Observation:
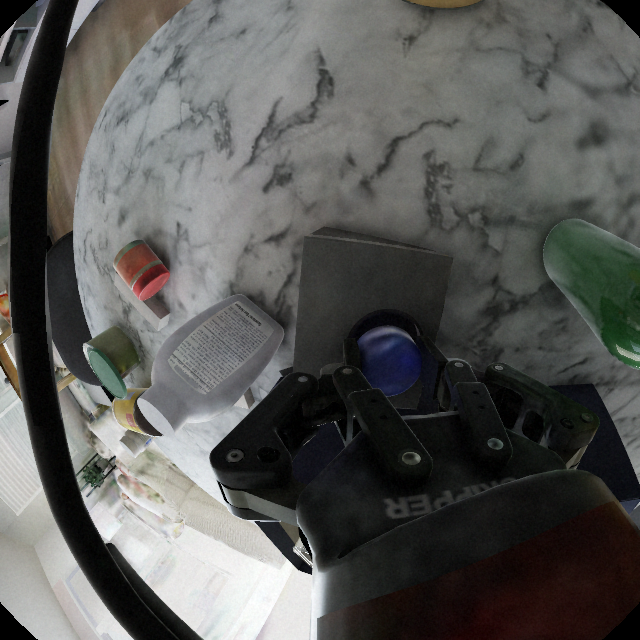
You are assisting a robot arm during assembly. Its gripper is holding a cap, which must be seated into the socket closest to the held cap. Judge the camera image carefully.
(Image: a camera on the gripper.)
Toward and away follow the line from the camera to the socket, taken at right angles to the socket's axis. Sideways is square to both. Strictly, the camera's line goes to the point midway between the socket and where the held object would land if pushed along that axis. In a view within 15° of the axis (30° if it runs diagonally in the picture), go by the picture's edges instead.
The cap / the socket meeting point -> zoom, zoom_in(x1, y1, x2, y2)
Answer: zoom_in(280, 280, 430, 430)
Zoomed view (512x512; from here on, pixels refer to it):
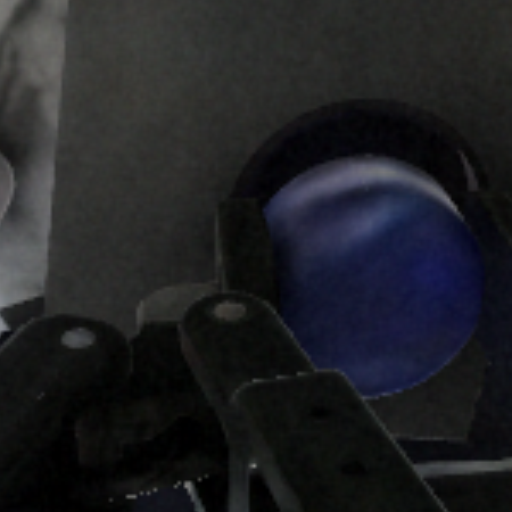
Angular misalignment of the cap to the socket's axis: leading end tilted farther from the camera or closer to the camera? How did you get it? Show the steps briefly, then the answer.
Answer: Leading end at [354, 257]
10 mm back along its center line: [365, 286]
If it were straight, that would be at [363, 283]
The difference has a component of 3.7 px farther from the camera
At about 5.34 px/mm, that's 3.7 / 5.34 = 0.7 mm
Its rear end leans asin(0.7 / 10) = 4° that way, so its leading end points closer to the camera
Answer: closer
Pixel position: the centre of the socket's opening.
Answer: [360, 230]
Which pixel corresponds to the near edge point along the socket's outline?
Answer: [320, 116]
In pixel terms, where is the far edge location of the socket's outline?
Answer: [394, 333]
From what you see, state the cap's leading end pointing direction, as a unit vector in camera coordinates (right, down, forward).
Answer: [0.02, -0.37, 0.93]
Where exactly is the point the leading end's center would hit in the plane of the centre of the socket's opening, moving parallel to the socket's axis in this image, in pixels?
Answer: [352, 250]
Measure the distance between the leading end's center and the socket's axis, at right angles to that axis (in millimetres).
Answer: 3.9 mm
